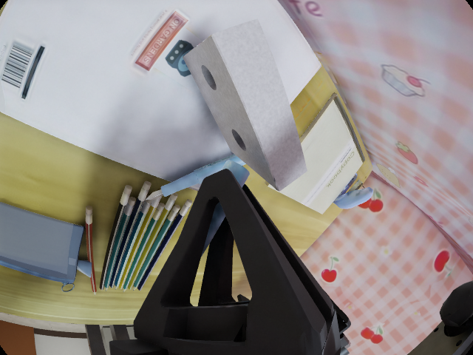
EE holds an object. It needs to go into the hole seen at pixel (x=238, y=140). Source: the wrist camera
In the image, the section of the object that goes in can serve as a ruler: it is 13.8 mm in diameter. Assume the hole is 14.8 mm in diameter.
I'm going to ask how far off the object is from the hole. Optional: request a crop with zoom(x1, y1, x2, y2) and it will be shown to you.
zoom(220, 100, 320, 200)
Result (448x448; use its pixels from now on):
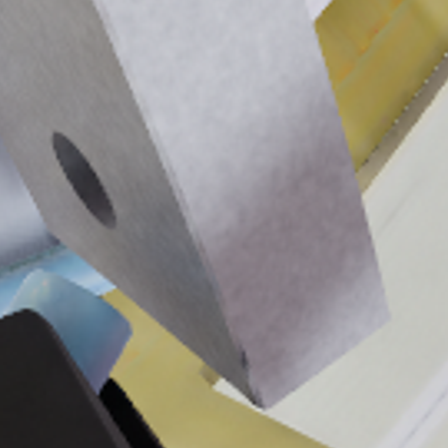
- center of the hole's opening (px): (83, 181)
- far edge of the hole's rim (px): (74, 190)
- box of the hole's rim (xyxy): [51, 131, 116, 230]
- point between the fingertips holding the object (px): (24, 364)
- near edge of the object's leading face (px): (96, 293)
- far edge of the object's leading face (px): (70, 307)
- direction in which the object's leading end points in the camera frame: [0.50, -0.85, 0.16]
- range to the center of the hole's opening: 11.6 cm
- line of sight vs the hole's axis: 76°

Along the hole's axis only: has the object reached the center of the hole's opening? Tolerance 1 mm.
no
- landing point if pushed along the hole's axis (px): (155, 253)
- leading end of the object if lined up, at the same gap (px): (15, 223)

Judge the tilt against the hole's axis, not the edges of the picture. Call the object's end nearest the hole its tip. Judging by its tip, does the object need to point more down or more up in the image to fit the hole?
down

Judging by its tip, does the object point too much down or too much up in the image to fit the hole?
up

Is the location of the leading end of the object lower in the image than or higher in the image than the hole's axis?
lower

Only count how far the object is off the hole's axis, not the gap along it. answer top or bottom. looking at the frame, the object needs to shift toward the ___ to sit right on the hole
top

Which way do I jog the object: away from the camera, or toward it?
away

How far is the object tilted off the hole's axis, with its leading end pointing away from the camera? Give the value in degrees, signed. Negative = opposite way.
6

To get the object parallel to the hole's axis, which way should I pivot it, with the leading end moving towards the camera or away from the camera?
towards
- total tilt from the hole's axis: 26°
